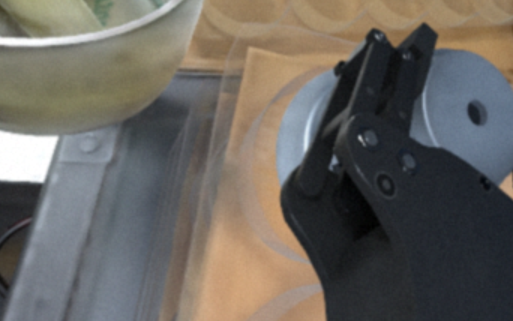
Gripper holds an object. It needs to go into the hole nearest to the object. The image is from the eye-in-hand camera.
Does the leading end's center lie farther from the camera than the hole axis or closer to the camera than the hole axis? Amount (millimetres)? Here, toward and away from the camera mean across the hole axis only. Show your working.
Leading end at (365,153), hole at (356,157)
Gap along the axis ≈ 1.7 mm
Pushed straight in, it lands at (363,154)
Its miss has a component of 7.9 px farther from the camera
Scale that way ≈ 1.77 px/mm
Offset = 7.9 / 1.77 = 4.5 mm
Answer: 4.5 mm farther

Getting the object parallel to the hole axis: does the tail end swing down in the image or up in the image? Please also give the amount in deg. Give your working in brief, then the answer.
Leading end at (365,153)
50 mm back along its center line: (424,132)
If it were straight, that would be at (422,132)
The difference has a component of 0.0 px down in the image
At about 2.46 px/mm, that's 0.0 / 2.46 = 0.0 mm
Its tail end leans asin(0.0 / 50) = 0° that way
Answer: 0°

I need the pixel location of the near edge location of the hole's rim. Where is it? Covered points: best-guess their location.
(255,194)

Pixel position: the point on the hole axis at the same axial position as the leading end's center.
(358,157)

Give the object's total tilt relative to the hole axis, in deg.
1
